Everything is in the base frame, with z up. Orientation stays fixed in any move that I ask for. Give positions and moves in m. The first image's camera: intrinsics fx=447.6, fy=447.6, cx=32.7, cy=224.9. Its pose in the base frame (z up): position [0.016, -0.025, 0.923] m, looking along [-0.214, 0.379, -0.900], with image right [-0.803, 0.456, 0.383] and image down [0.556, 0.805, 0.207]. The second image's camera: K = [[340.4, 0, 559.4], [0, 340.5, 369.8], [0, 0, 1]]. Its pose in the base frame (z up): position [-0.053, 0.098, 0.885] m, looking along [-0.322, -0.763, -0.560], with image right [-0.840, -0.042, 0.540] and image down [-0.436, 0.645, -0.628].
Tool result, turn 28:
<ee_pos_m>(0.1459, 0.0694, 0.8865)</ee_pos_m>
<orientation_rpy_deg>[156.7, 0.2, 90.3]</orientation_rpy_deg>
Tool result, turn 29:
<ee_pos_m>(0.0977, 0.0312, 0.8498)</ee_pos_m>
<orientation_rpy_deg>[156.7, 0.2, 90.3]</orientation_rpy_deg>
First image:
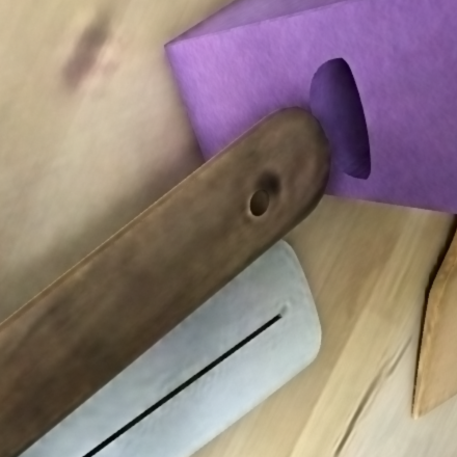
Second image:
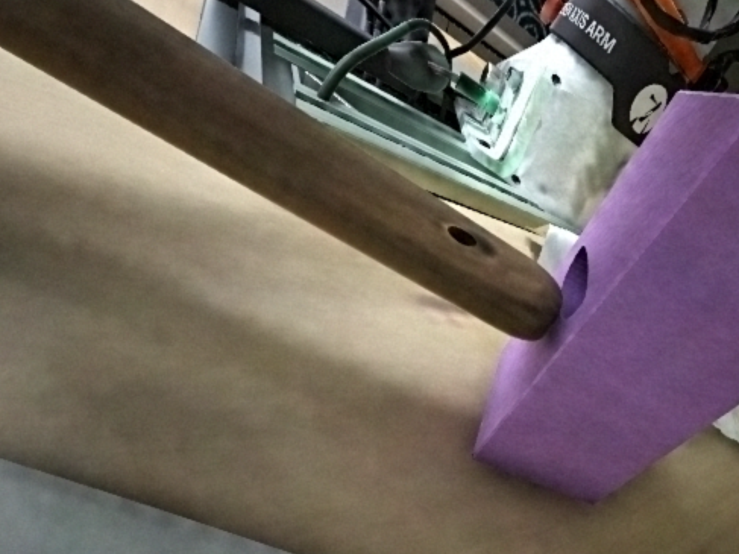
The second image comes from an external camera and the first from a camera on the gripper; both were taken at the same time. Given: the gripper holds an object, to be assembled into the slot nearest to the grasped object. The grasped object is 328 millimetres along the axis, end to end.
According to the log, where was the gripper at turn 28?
(0.1459, 0.0694, 0.8865)

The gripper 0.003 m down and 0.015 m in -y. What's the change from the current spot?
(0.0000, -0.0150, -0.0030)

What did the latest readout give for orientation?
[156.7, 0.2, 90.3]

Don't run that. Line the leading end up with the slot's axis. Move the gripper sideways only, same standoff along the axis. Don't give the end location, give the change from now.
(0.0000, -0.0055, 0.0075)
